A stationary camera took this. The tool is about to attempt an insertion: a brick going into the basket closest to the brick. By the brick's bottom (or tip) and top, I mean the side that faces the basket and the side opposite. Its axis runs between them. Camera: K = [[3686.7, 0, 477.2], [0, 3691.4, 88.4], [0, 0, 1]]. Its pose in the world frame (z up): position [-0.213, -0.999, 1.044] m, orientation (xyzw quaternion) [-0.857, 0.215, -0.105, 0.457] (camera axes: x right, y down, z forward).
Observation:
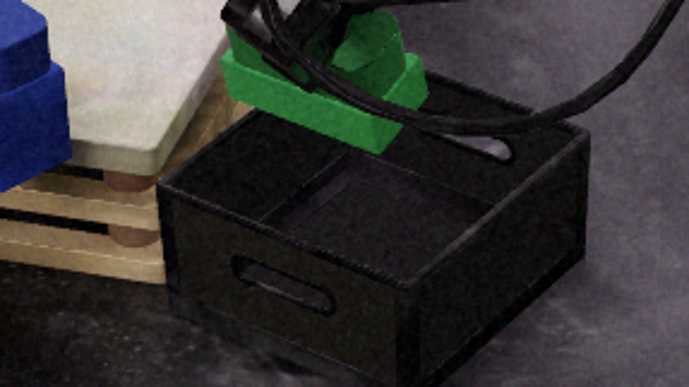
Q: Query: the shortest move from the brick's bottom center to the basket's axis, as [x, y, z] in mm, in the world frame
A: [20.1, 7.6, 0.0]

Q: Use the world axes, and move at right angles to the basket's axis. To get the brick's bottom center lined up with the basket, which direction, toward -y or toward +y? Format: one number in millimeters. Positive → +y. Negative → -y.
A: 7.6

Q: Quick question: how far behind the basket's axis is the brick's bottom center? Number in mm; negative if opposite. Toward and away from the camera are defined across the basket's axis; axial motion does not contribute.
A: -15.3

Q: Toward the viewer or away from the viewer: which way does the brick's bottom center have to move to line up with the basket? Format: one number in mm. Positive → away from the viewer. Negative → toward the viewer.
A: 15.3

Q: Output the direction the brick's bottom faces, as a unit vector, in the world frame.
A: [0.20, 0.13, -0.97]

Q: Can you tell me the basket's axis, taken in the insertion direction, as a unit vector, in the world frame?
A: [0.00, 0.00, -1.00]

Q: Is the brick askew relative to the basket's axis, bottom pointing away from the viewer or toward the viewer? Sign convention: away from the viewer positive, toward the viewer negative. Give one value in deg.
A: 12

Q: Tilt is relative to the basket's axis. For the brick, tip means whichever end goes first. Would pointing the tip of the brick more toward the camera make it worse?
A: No

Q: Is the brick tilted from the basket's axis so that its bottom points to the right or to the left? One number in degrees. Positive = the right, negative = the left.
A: 8

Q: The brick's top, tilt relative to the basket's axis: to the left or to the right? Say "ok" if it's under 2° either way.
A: left
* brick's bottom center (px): (328, 96)
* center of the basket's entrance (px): (375, 157)
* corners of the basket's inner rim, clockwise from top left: (164, 183), (344, 42), (582, 131), (409, 283)
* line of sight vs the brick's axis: 45°
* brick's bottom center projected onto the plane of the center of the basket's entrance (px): (332, 184)
